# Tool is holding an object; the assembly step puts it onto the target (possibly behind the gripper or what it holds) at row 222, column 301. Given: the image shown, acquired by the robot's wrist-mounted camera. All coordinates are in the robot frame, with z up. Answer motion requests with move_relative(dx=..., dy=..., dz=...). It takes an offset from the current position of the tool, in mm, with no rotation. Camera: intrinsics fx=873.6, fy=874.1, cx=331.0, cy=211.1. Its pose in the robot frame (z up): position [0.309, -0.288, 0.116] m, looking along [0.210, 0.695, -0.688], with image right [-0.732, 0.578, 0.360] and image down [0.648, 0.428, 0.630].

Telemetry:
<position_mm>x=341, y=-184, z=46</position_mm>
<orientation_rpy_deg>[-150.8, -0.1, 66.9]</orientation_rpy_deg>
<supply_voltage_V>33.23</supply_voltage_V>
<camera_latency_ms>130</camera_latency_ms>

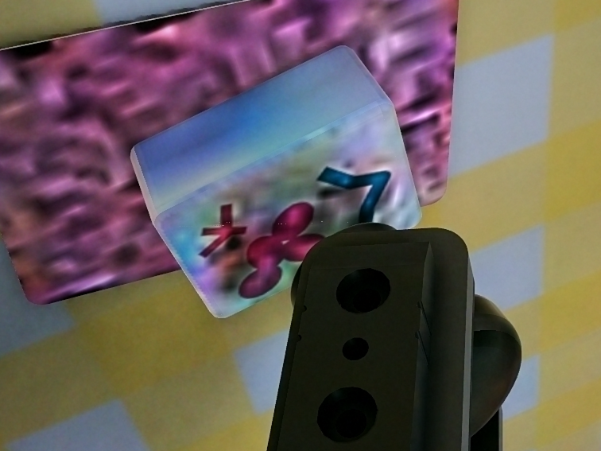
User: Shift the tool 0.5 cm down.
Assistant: move_relative(dx=0, dy=0, dz=-5)

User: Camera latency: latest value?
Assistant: 130 ms
